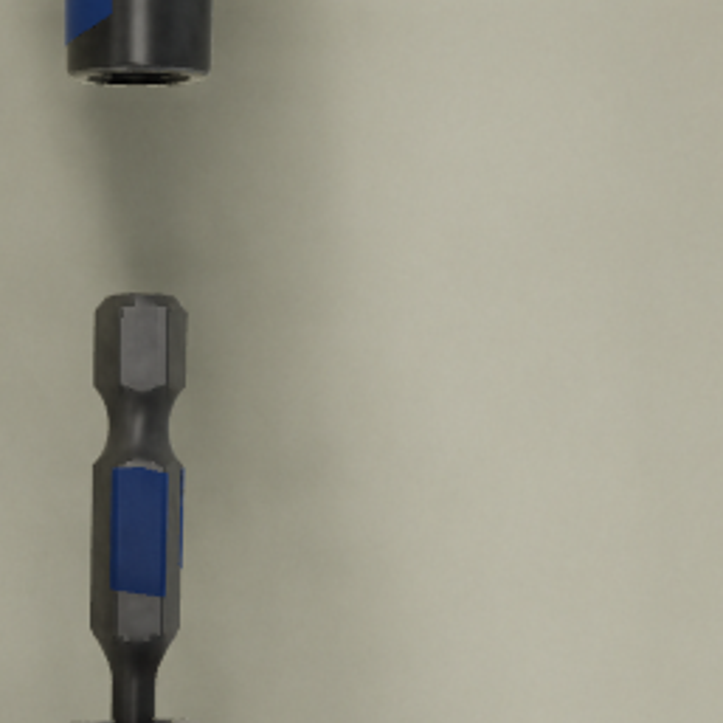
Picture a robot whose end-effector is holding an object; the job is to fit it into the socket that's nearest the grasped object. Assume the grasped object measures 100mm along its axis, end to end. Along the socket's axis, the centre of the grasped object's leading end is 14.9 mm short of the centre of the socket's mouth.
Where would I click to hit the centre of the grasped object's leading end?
(141, 296)
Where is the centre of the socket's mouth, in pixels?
(138, 79)
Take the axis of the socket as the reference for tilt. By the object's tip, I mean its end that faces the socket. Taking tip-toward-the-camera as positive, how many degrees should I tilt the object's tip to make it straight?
9 degrees
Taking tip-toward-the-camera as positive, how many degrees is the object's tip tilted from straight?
-9 degrees
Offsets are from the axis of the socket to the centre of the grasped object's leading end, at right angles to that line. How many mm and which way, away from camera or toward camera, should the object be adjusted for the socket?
2.8 mm toward the camera.
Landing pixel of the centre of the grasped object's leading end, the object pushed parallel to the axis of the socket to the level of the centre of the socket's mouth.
(144, 83)
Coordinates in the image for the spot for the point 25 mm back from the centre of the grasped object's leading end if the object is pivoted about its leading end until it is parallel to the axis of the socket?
(136, 614)
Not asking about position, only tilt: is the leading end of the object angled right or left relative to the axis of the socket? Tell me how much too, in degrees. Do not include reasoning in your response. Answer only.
0°
